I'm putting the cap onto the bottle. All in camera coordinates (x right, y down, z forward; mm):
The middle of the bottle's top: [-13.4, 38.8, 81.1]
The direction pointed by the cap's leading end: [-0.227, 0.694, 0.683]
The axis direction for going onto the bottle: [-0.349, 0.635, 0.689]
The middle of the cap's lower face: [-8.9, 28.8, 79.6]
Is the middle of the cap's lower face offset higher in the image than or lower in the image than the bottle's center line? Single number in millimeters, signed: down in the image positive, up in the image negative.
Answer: -6.3
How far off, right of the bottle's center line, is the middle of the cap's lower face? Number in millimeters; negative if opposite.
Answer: 1.5
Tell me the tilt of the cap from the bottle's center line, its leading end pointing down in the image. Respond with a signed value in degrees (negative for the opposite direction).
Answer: 3
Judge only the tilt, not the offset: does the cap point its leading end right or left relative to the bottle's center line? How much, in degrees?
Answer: 7° right
